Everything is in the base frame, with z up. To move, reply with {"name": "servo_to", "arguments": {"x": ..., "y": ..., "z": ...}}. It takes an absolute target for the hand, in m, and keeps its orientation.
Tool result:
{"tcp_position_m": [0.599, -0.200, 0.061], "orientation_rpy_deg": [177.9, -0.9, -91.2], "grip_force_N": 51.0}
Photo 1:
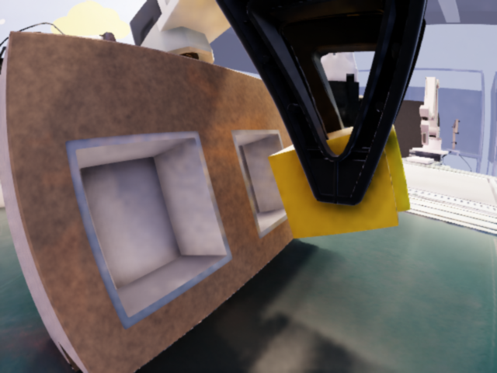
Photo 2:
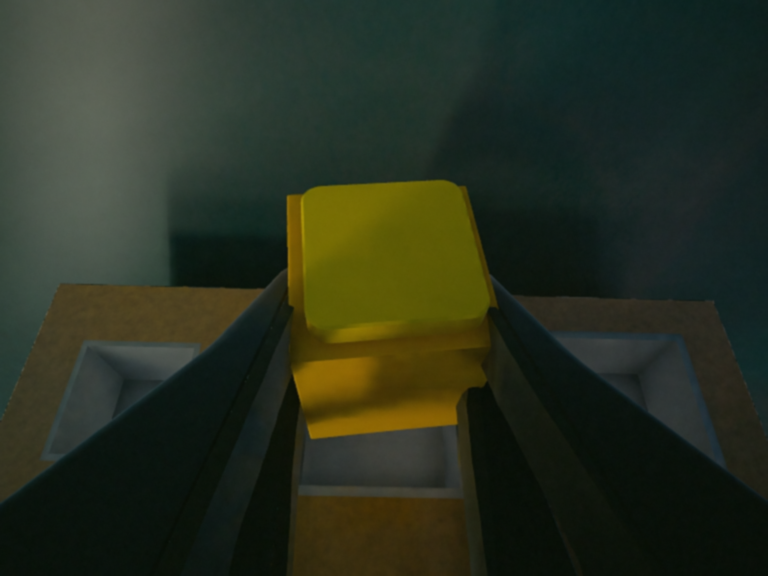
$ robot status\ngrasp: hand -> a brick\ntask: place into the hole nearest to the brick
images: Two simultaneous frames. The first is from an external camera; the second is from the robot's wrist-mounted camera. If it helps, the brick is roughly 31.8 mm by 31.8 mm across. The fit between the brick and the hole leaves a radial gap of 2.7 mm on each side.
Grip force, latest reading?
51.0 N

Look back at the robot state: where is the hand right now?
[0.599, -0.200, 0.061]

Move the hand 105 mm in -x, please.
{"name": "servo_to", "arguments": {"x": 0.494, "y": -0.200, "z": 0.061}}
